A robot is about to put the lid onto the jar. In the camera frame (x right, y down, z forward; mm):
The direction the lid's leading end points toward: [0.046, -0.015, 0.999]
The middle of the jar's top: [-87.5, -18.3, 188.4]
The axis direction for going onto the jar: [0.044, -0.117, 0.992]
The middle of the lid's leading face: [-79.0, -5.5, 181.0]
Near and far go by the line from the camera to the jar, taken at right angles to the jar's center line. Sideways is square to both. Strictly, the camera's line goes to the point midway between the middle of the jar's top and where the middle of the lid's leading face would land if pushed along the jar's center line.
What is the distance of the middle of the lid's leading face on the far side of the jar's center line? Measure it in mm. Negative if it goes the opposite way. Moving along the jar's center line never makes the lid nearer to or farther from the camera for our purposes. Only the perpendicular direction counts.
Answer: -8
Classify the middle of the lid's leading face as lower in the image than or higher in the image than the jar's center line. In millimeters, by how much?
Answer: Lower, 13 mm
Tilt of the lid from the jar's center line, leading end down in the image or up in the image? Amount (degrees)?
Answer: Down, 6 degrees
